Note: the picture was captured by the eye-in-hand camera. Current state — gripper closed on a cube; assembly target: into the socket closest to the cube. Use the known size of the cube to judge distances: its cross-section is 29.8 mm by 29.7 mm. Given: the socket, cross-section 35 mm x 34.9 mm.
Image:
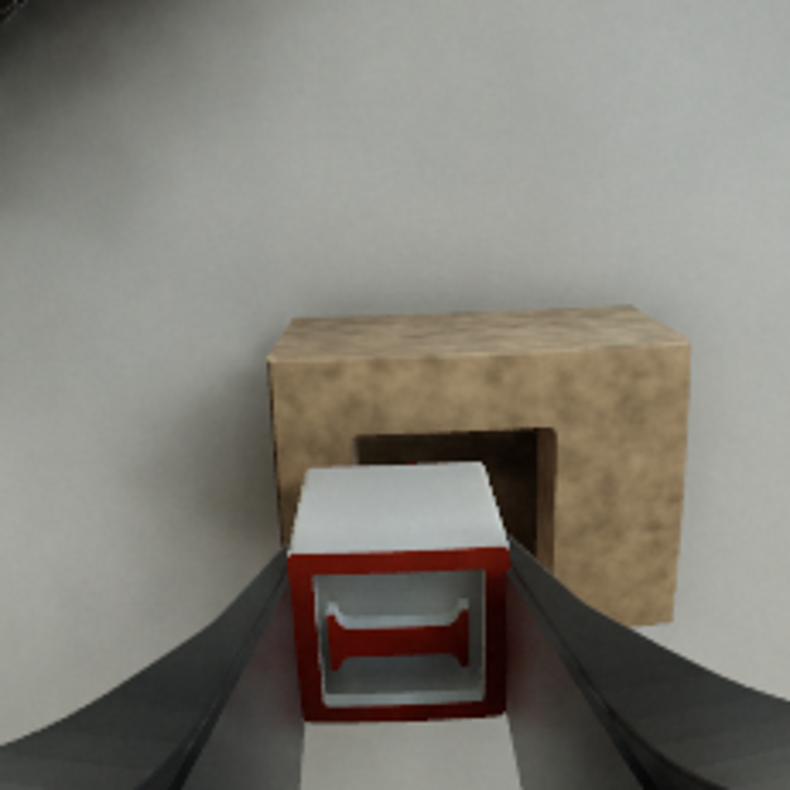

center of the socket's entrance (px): [455, 525]
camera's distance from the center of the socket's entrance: 14.7 cm
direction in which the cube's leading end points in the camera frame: [-0.03, -0.11, 0.99]
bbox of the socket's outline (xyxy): [350, 426, 556, 613]
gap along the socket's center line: 3.0 mm
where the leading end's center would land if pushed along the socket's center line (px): [397, 536]
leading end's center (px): [397, 543]
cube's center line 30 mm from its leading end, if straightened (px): [399, 635]

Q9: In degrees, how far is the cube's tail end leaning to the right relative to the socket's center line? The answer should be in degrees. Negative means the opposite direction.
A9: 1
